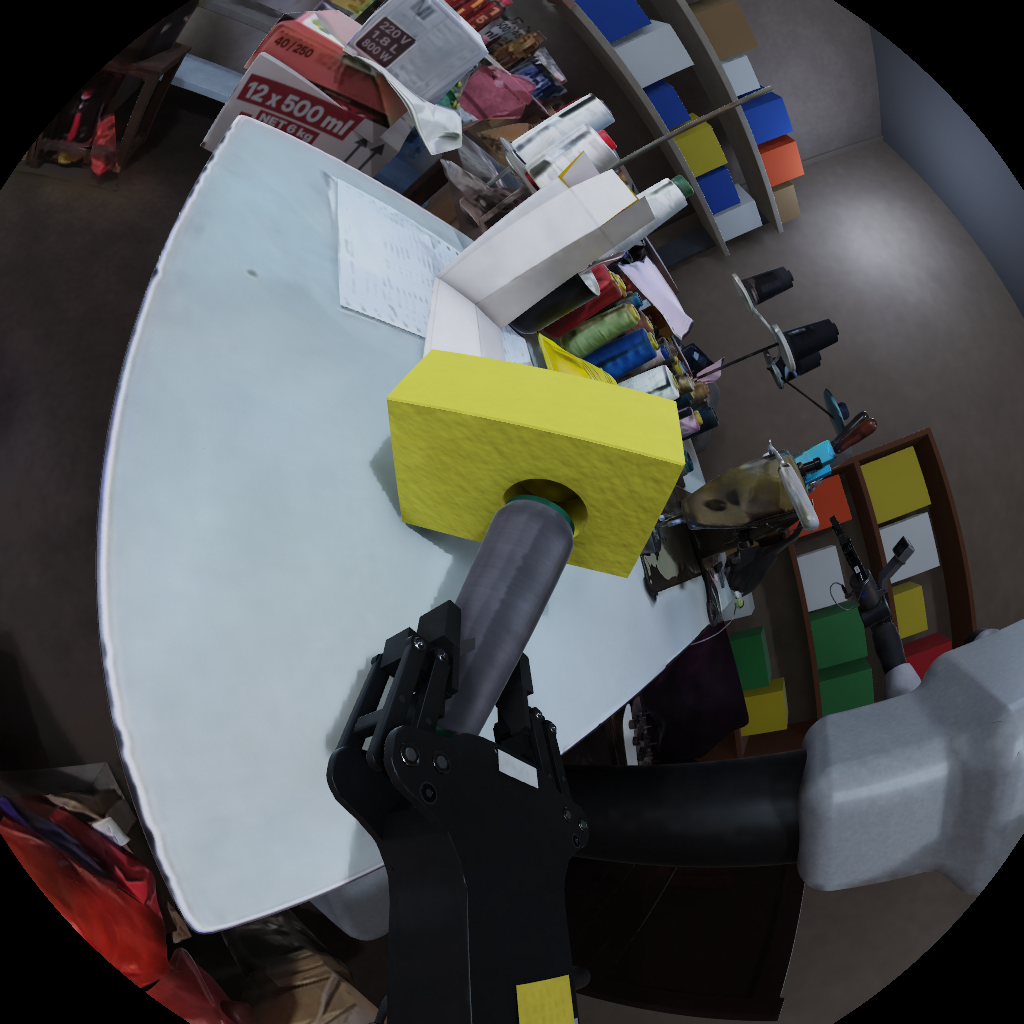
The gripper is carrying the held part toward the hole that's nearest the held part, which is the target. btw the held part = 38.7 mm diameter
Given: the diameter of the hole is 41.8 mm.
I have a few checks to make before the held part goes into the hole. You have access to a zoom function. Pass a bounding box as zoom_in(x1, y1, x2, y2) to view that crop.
zoom_in(390, 370, 820, 800)
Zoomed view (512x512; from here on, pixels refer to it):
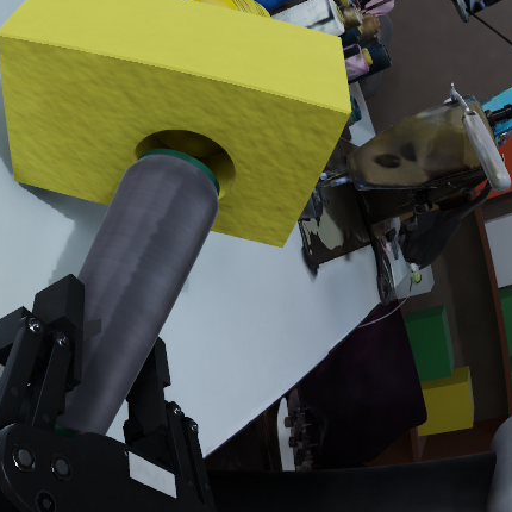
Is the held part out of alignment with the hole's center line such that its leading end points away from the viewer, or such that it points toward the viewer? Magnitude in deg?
toward, 7 deg
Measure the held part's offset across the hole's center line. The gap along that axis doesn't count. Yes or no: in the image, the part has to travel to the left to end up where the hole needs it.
No
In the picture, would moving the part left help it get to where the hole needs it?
No
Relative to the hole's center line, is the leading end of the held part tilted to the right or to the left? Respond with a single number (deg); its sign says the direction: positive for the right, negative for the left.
8
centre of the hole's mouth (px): (183, 169)
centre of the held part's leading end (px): (177, 179)
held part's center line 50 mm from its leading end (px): (126, 289)
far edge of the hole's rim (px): (174, 202)
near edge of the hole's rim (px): (193, 131)
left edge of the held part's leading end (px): (136, 163)
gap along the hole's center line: 6 mm
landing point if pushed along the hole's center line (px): (180, 168)
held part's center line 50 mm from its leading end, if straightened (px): (147, 288)
